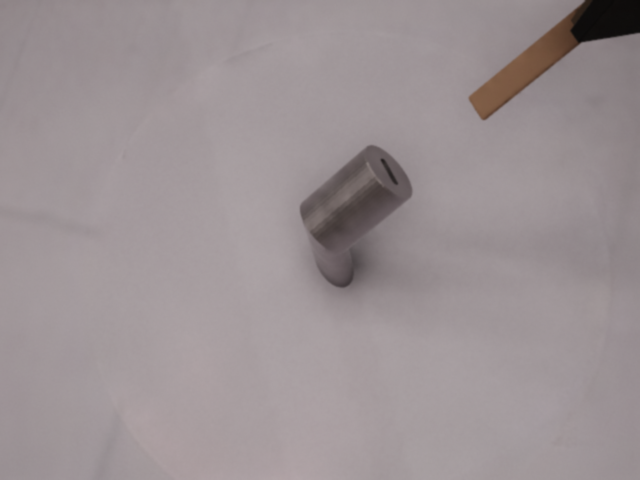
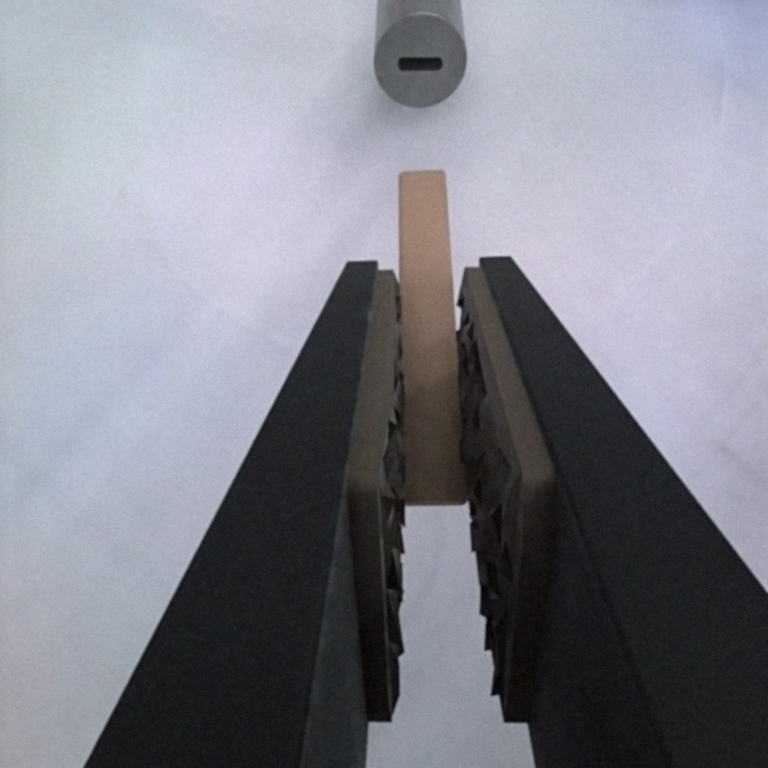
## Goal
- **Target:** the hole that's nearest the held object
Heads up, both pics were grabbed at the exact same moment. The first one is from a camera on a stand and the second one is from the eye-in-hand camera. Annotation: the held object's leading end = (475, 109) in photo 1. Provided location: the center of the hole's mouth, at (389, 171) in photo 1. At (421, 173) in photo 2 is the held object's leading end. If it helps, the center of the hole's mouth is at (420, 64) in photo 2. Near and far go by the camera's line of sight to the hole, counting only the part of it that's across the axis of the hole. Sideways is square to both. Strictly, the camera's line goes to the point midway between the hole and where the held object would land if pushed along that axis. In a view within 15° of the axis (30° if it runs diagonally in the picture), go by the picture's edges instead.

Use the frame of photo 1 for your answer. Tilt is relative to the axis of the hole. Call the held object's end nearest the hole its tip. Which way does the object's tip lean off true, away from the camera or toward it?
Toward
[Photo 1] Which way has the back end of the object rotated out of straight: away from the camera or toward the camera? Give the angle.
Away from the camera, 2.8°
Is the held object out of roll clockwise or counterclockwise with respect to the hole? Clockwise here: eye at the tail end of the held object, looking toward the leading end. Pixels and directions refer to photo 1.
counterclockwise
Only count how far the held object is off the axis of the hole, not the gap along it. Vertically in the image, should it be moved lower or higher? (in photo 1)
Higher
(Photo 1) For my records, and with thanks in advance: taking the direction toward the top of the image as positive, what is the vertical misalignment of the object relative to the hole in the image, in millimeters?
-2.2 mm
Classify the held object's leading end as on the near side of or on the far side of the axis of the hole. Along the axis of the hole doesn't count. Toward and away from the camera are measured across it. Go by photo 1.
far side
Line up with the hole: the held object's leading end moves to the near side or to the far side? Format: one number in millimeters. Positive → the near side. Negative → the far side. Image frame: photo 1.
4.4
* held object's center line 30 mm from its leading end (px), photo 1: (560, 40)
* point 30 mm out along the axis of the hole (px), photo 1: (467, 105)
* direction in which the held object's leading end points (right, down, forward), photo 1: [-0.71, 0.58, 0.40]
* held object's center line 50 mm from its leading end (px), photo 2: (430, 411)
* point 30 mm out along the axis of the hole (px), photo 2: (422, 150)
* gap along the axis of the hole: 29.5 mm
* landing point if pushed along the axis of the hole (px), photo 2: (419, 87)
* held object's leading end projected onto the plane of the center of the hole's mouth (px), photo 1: (398, 173)
